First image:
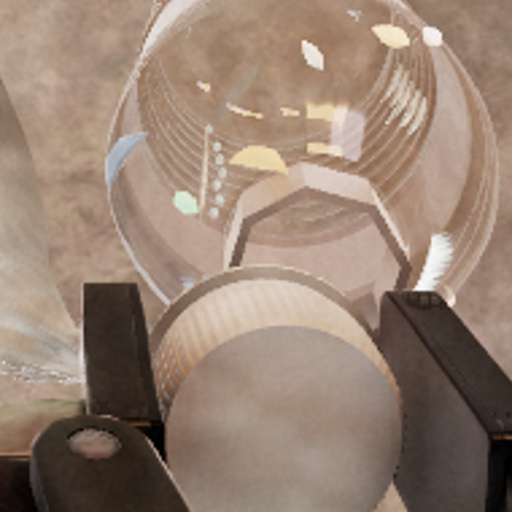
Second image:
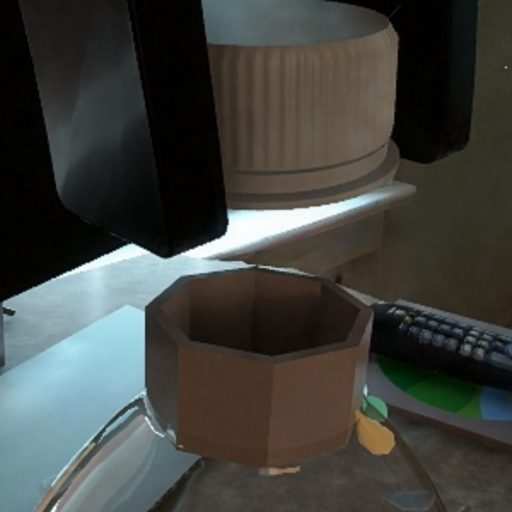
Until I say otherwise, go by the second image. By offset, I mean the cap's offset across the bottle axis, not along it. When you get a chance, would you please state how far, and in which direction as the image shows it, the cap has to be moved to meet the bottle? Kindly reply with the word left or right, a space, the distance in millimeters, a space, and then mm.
right 1 mm
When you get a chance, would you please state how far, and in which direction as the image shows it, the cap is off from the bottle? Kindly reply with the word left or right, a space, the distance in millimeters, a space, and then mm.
left 1 mm
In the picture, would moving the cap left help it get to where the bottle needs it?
No
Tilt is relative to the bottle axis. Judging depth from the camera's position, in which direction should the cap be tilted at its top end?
Away from the camera's position
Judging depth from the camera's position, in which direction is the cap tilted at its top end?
Toward the camera's position
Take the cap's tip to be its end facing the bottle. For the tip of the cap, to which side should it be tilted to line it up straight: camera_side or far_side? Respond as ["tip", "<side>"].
["tip", "camera_side"]
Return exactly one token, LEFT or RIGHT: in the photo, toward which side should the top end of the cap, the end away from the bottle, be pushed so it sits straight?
RIGHT
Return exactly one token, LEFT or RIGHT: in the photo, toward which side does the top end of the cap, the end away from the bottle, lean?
LEFT
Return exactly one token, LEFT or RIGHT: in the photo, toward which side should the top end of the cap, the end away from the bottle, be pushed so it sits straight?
RIGHT
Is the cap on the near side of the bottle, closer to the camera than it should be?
No
